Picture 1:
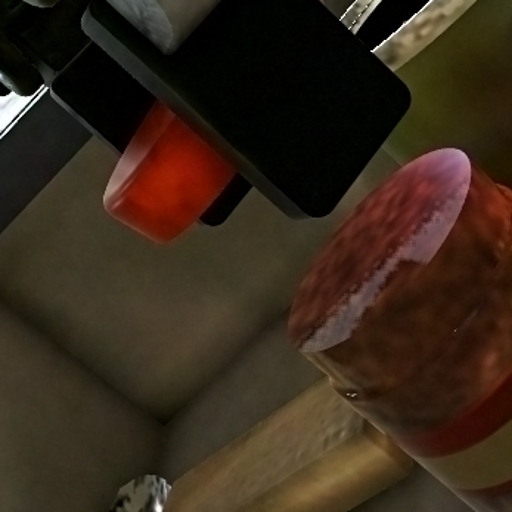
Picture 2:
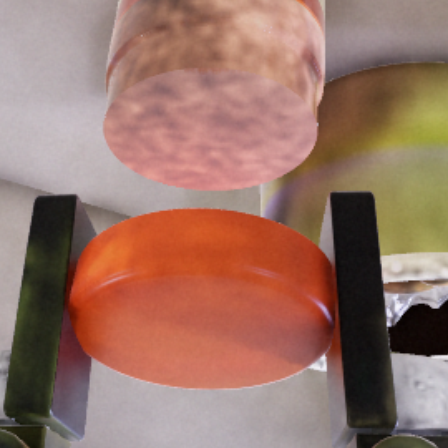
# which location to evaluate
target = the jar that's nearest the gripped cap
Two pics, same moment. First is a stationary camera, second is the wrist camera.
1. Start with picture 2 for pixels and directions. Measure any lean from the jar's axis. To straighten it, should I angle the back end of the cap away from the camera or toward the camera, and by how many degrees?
Away from the camera, 9.0 degrees

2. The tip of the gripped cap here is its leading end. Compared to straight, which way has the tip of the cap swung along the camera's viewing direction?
Away from the camera
